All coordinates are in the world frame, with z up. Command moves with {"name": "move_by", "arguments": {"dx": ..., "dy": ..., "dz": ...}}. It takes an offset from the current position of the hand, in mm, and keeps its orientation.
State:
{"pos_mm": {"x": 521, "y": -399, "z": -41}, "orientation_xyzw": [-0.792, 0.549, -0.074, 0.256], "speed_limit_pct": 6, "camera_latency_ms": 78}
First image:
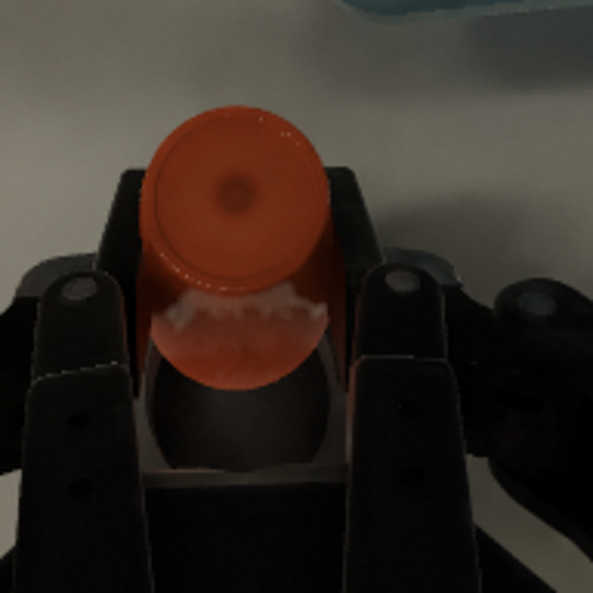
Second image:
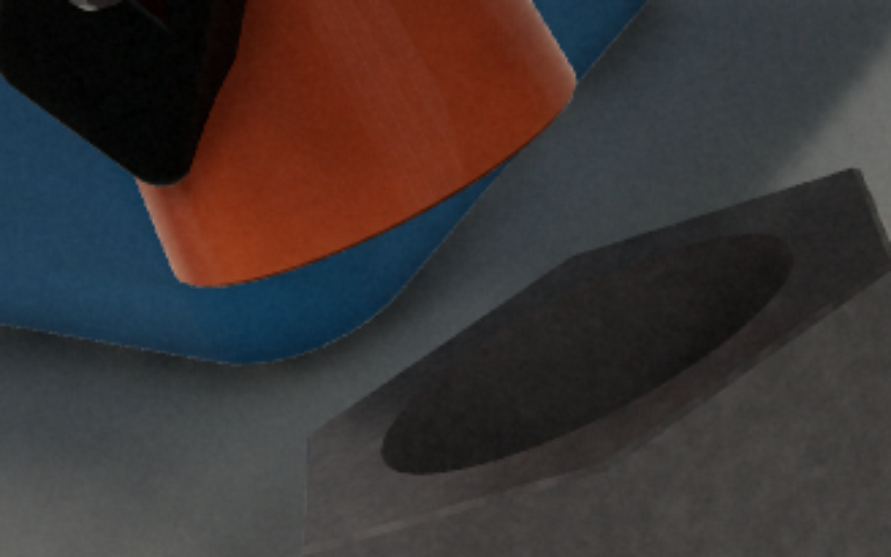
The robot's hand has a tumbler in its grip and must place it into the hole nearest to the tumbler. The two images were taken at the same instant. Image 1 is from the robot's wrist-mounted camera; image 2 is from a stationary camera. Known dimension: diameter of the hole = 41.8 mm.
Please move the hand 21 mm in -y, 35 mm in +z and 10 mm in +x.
{"name": "move_by", "arguments": {"dx": 10, "dy": -21, "dz": 35}}
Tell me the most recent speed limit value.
6%
